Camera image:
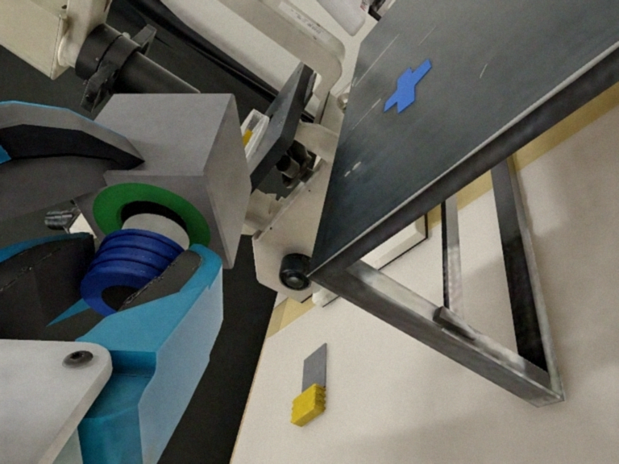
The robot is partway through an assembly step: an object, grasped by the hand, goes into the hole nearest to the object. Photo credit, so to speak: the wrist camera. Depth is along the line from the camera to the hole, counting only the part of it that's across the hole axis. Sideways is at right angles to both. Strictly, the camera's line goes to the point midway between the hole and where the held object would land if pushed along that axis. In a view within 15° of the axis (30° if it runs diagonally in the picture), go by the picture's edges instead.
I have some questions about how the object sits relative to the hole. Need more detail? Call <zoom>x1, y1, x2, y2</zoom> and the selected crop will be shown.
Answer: <zoom>90, 180, 230, 320</zoom>
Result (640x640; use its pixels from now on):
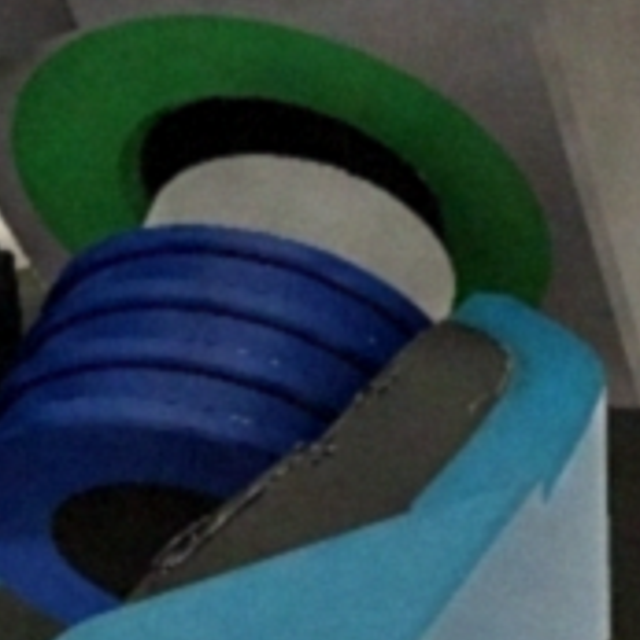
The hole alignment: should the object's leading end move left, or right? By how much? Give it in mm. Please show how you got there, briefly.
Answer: Leading end at (307, 254), hole at (286, 213)
Gap along the axis ≈ 5.8 mm
Pushed straight in, it lands at (322, 216)
Its miss has a component of 34.4 px right
Scale that way ≈ 9.61 px/mm
Offset = 34.4 / 9.61 = 3.6 mm
Answer: left, 3.6 mm
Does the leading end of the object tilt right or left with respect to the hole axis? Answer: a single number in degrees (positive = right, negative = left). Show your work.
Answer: Leading end at (307, 254)
30 mm back along its center line: (215, 479)
If it were straight, that would be at (214, 482)
The difference has a component of 0.3 px left
At about 10.88 px/mm, that's 0.3 / 10.88 = 0.0 mm
Its tail end leans asin(0.0 / 30) = 0° that way
Answer: 0
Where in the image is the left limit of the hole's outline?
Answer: (125, 154)
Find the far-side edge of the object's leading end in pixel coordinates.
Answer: (272, 335)
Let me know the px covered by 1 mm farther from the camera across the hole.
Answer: 5.6
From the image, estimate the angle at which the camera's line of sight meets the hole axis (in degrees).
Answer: 52 degrees
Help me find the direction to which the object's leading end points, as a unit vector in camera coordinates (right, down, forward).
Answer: [0.04, -0.73, 0.68]
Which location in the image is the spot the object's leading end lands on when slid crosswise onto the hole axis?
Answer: (270, 251)
